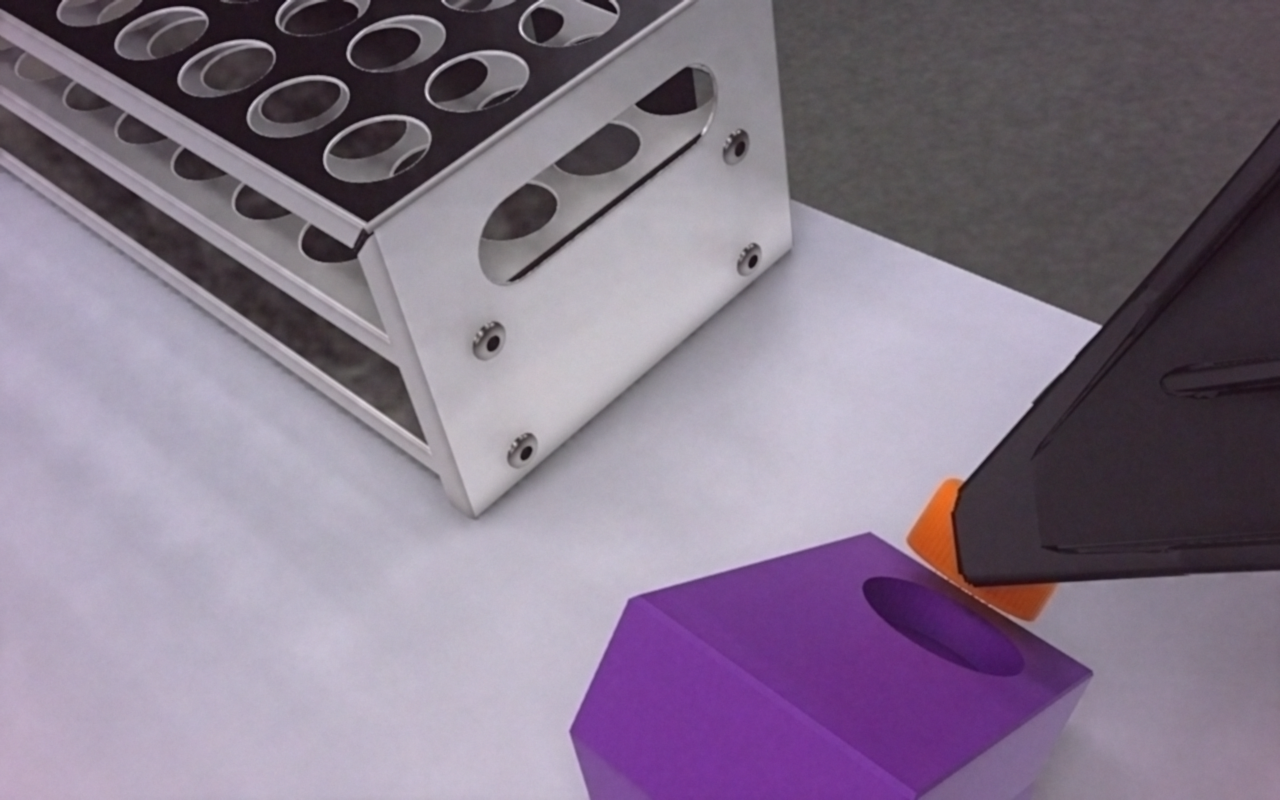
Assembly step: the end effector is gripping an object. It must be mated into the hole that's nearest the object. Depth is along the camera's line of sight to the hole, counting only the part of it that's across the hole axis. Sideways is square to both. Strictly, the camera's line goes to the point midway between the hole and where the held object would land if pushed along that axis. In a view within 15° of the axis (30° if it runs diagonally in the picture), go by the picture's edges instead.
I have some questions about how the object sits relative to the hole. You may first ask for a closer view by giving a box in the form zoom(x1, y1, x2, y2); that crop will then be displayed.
zoom(800, 390, 1160, 750)
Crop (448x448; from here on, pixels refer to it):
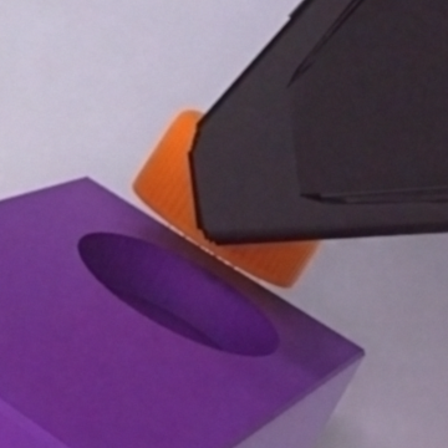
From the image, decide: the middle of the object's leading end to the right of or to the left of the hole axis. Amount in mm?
0.4 mm right
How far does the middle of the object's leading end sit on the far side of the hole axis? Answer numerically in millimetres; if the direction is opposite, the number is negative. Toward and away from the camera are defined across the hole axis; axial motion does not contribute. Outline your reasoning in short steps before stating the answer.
Leading end at (211, 235), hole at (177, 291)
Gap along the axis ≈ 4.1 mm
Pushed straight in, it lands at (195, 266)
Its miss has a component of 30.4 px to the far side
Scale that way ≈ 2.85 px/mm
Offset = 30.4 / 2.85 = 10.7 mm
=> 10.7
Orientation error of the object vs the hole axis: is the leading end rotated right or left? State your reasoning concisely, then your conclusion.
Leading end at (211, 235)
10 mm back along its center line: (258, 162)
If it were straight, that would be at (251, 160)
The difference has a component of 7.8 px right
At about 9.22 px/mm, that's 7.8 / 9.22 = 0.8 mm
Its back end leans asin(0.8 / 10) = 5° that way, so its leading end points left
=> Left
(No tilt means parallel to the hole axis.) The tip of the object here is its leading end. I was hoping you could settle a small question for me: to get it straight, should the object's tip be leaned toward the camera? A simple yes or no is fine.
No
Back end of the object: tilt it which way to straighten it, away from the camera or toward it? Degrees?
Toward the camera, 8°
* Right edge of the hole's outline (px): (279, 346)
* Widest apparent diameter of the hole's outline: 226 px
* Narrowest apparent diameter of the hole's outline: 71 px
